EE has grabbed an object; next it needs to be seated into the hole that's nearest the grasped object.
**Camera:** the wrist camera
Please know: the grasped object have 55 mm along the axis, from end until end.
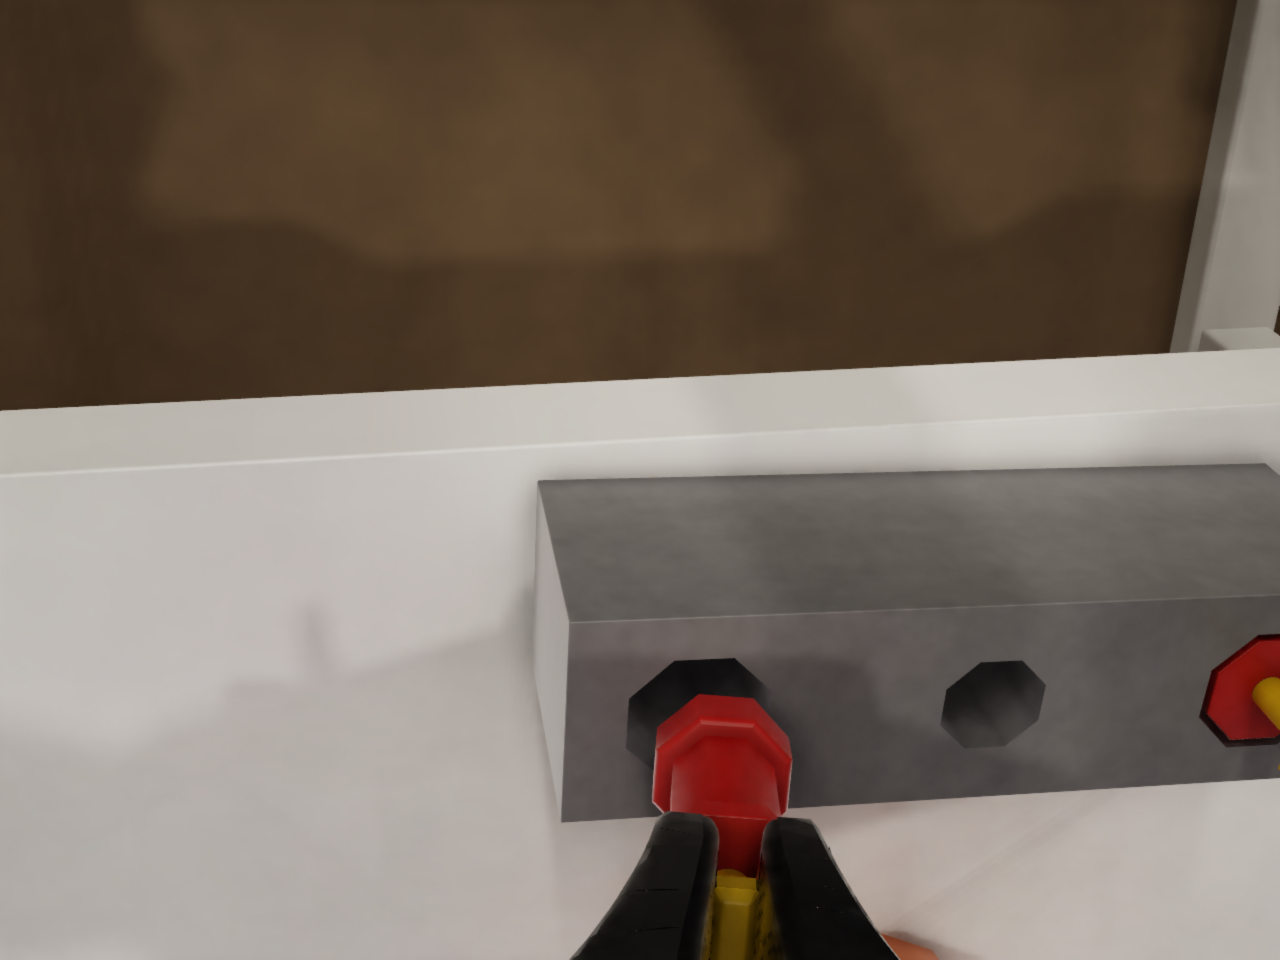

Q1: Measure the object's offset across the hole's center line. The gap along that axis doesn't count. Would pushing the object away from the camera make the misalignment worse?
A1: Yes

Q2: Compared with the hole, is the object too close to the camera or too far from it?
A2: Too far

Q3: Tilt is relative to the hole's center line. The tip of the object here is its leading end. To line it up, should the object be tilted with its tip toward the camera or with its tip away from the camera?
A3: Tilt it 17.1° with its tip toward the camera.

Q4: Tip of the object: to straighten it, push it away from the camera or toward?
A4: Toward

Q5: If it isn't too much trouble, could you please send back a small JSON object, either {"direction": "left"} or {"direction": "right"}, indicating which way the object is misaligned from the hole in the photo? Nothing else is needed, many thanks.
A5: {"direction": "right"}

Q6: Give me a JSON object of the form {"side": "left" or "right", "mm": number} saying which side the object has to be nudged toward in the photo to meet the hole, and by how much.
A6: {"side": "left", "mm": 1.4}

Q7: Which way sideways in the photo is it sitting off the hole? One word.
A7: right

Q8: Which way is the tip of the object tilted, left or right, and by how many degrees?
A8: Right, 6.2 degrees

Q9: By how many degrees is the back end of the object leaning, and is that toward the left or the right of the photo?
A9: 6.2°, toward the left.
